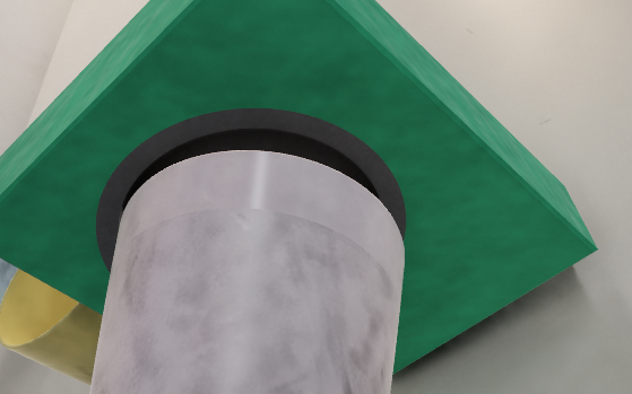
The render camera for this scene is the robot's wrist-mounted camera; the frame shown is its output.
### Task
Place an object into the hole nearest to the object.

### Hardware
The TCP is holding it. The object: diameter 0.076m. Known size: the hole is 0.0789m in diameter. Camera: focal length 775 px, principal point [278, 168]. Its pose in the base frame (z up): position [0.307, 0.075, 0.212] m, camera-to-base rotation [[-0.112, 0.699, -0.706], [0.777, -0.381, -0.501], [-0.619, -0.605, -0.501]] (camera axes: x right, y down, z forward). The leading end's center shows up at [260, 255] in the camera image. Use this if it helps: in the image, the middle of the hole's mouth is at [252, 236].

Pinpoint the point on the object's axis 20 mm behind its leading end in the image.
[251, 316]
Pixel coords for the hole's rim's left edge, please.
[118, 240]
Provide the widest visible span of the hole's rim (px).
265
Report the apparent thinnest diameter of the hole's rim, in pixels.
196
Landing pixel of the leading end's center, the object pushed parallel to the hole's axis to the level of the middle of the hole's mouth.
[258, 204]
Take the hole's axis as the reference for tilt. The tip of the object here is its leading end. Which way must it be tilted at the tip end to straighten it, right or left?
left
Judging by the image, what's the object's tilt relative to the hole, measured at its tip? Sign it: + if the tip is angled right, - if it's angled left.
8°
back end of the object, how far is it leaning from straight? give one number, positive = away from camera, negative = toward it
+5°
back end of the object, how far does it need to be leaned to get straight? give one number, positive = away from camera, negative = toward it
-5°
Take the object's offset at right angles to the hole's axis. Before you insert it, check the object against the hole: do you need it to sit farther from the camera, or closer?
Farther
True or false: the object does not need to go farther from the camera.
False
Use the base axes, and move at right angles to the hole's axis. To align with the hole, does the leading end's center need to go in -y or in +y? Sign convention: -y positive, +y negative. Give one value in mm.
+9
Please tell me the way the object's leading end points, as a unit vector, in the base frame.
[-1.00, -0.04, -0.01]
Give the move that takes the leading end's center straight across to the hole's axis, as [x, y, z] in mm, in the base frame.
[1.9, -9.4, -8.5]
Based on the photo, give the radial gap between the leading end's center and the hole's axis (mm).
13
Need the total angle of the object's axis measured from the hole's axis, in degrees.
9
